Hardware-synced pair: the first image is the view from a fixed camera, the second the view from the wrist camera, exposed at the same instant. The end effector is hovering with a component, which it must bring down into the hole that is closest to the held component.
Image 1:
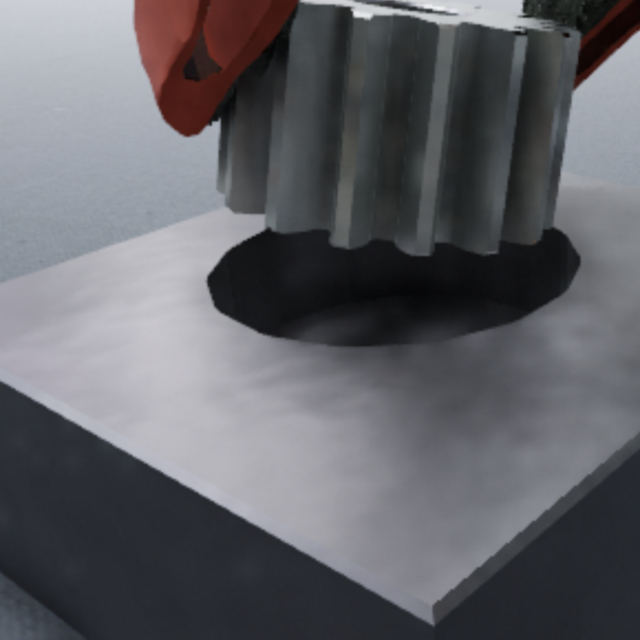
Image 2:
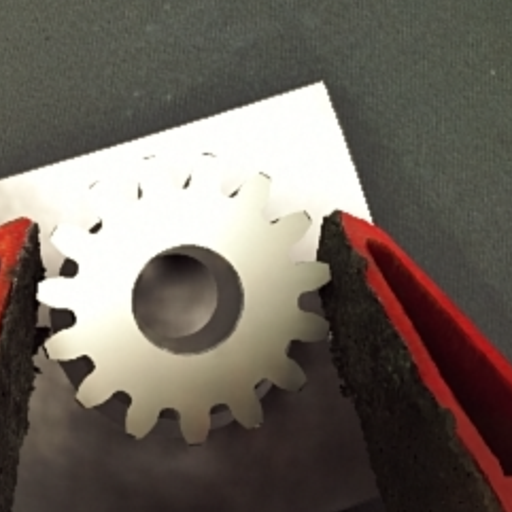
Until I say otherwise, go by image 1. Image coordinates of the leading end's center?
[388, 205]

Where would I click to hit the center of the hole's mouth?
[396, 261]

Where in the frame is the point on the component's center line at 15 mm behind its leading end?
[400, 89]

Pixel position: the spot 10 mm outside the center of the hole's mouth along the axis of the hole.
[391, 186]

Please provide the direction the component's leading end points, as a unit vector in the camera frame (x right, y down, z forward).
[-0.14, 0.95, 0.27]

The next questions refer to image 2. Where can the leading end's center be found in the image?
[175, 295]

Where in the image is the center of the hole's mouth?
[168, 318]

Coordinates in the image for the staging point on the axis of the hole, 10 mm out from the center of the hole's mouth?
[161, 321]

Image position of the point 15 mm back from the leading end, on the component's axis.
[182, 298]

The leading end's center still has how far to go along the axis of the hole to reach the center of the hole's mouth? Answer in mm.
6 mm

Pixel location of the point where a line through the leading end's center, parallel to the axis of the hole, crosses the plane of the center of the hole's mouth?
[178, 294]

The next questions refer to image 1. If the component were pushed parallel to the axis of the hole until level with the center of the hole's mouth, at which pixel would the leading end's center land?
[391, 247]

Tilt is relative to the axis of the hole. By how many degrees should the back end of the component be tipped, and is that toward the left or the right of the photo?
10°, toward the left.

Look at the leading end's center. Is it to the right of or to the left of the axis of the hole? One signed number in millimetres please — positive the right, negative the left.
-1

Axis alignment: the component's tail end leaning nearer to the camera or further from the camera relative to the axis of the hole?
Further

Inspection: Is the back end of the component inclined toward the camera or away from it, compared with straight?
The back end is inclined 5° away from the camera.

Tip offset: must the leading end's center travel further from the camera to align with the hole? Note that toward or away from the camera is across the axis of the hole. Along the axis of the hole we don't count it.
No

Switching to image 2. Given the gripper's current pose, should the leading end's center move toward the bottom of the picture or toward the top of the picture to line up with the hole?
Down

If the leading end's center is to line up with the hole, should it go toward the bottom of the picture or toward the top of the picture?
Down
